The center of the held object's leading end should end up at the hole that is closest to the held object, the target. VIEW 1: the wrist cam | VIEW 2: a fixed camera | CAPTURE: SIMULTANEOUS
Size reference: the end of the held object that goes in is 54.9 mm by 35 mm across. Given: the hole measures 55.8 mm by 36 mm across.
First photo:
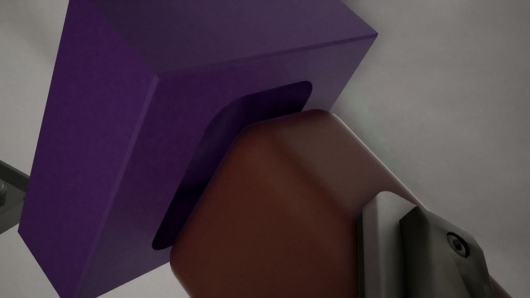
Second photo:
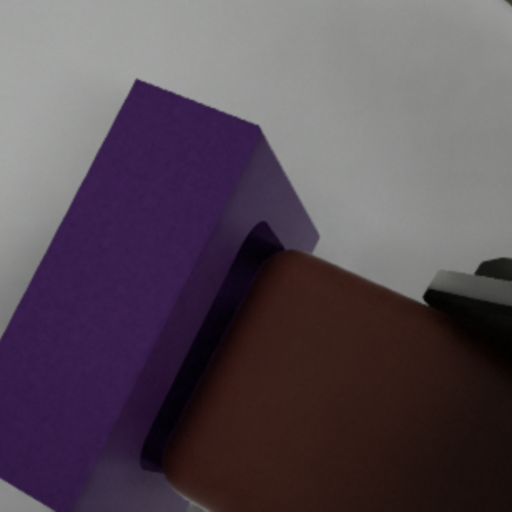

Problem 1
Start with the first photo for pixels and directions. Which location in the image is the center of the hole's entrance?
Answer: [230, 169]
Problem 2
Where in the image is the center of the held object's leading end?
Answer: [237, 178]
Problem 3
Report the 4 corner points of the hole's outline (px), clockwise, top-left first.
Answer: [218, 102], [322, 76], [239, 214], [144, 258]
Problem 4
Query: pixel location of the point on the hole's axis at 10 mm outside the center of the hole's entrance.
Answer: [255, 197]
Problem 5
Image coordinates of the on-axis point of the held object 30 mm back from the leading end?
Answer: [312, 268]
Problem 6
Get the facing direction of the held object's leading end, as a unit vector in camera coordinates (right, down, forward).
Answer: [-0.61, -0.70, 0.36]
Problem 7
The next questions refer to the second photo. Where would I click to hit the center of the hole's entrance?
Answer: [218, 352]
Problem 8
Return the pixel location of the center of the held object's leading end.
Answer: [225, 365]
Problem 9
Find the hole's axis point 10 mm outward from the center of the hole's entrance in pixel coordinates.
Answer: [259, 372]
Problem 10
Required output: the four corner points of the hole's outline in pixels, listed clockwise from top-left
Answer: [258, 210], [290, 256], [182, 476], [130, 468]
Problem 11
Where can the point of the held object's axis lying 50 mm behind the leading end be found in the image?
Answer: [447, 479]
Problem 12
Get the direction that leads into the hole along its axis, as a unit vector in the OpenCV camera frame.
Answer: [-0.85, -0.38, 0.37]
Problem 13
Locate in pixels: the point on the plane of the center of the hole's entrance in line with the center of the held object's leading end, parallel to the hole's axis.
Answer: [216, 360]
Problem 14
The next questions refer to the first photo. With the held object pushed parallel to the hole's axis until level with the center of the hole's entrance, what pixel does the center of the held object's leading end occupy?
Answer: [232, 172]
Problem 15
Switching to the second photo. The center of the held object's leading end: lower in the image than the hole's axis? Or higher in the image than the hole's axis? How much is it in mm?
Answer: lower, 2 mm
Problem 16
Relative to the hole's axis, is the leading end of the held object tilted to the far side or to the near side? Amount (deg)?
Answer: far side, 1°
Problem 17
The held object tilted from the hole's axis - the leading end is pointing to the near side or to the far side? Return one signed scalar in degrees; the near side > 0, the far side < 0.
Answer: -1
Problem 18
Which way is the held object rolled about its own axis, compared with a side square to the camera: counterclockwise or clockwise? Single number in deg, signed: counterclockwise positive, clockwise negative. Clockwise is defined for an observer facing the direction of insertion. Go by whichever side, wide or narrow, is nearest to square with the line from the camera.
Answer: -4
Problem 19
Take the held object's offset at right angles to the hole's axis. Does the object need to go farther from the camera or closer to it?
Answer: Closer to the camera, by 1 mm.
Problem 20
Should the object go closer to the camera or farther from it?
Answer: Closer
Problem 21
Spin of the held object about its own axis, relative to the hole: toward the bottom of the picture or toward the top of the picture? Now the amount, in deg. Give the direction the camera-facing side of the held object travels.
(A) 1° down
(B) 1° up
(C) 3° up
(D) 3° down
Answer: C
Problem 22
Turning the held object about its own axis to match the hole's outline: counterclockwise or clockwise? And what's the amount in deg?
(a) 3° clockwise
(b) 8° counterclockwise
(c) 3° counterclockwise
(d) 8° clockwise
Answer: c
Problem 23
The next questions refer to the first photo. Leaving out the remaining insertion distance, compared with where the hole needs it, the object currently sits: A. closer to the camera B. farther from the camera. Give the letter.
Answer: B
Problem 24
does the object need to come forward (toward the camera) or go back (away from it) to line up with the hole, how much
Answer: forward, 2 mm
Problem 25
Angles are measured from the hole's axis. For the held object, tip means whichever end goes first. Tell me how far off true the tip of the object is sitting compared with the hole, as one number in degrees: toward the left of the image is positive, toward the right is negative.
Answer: -2°
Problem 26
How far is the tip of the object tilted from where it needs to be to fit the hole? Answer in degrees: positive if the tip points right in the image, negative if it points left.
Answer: +2°
